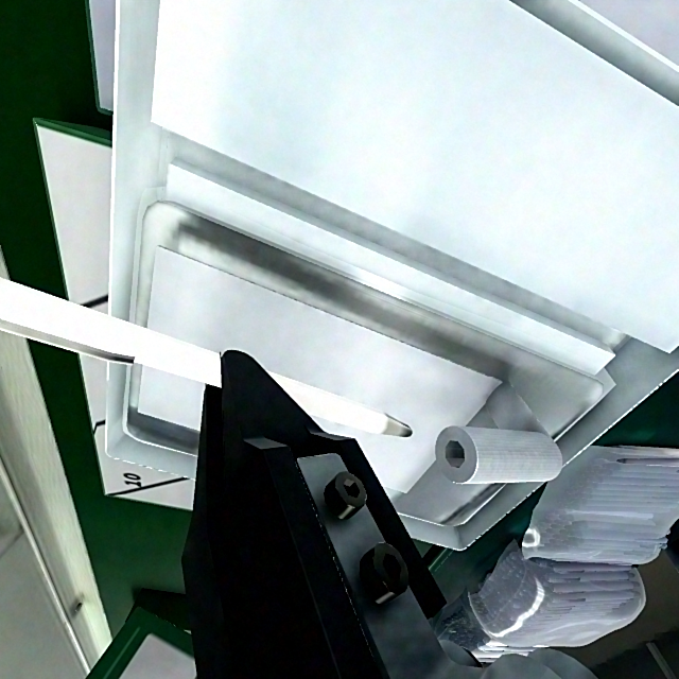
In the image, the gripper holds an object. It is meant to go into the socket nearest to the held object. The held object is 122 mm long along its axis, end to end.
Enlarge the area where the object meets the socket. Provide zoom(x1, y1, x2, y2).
zoom(310, 320, 500, 510)
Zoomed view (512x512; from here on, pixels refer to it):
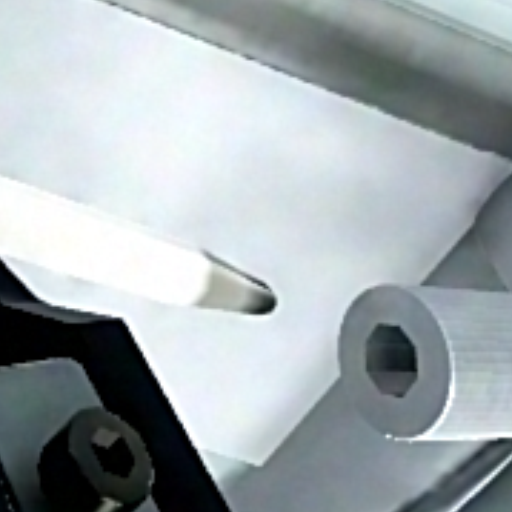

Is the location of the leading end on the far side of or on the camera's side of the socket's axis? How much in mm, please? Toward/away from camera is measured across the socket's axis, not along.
0.4 mm to the far side

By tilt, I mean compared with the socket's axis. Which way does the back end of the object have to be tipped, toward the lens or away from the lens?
Away from the lens

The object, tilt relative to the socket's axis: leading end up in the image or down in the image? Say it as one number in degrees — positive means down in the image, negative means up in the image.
10

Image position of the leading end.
(269, 302)

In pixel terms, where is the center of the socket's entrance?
(390, 359)

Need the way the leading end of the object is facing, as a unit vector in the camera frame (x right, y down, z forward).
[0.81, 0.37, 0.45]

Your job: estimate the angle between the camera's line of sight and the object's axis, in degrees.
46

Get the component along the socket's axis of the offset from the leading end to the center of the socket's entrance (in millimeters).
20.0

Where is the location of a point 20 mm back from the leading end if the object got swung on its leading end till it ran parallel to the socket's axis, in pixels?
(133, 294)

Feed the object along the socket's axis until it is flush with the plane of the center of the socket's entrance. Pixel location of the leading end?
(384, 309)

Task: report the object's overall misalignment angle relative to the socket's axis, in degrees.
12
